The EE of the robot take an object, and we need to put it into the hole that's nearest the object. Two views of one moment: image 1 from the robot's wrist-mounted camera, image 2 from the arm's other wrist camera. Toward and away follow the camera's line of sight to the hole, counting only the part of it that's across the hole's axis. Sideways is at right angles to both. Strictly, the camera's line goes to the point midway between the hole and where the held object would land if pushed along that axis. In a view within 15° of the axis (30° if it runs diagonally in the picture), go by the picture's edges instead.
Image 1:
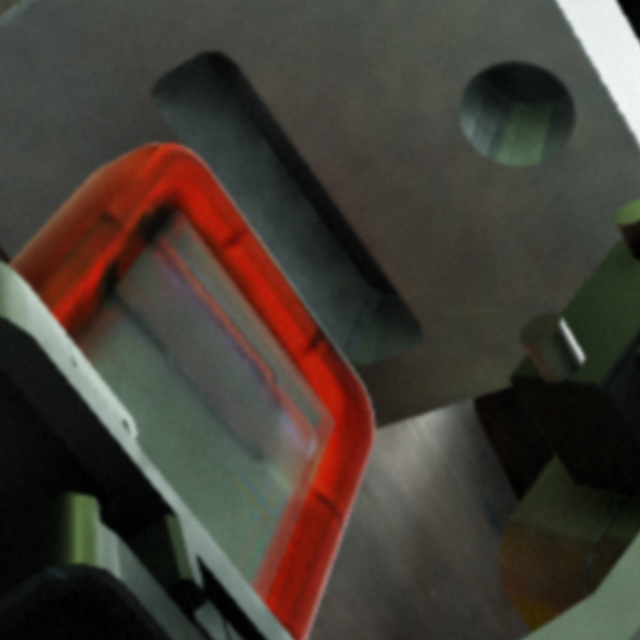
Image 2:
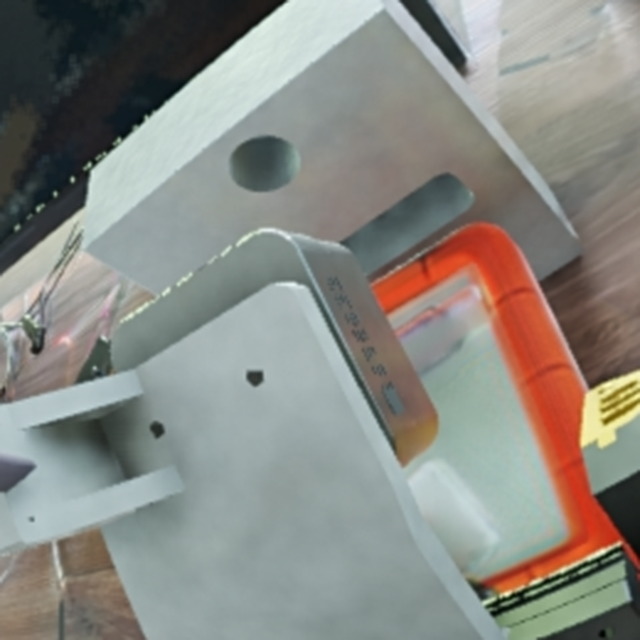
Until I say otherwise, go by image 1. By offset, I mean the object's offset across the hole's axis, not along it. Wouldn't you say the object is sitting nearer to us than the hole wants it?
No
